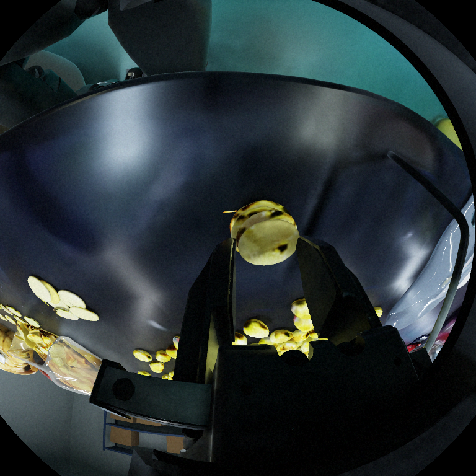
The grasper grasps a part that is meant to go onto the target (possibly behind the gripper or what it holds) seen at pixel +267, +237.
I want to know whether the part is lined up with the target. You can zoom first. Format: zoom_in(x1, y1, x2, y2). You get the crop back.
zoom_in(210, 150, 340, 280)
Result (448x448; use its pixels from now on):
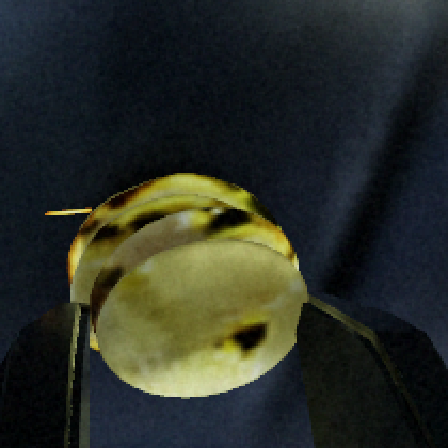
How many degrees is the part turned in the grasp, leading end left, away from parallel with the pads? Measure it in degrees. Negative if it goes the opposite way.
+6
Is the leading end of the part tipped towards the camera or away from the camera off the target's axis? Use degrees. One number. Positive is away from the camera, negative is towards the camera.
-4
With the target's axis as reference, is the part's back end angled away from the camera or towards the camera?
Away
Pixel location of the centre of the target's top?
(197, 302)
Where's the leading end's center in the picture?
(202, 316)
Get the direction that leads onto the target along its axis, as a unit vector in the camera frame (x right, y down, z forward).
[-0.10, -0.64, 0.76]
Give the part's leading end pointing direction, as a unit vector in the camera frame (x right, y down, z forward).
[-0.10, -0.70, 0.71]
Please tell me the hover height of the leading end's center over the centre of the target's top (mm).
2.8
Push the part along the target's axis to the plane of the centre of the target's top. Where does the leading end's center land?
(198, 304)
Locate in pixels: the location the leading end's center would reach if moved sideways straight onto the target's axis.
(200, 314)
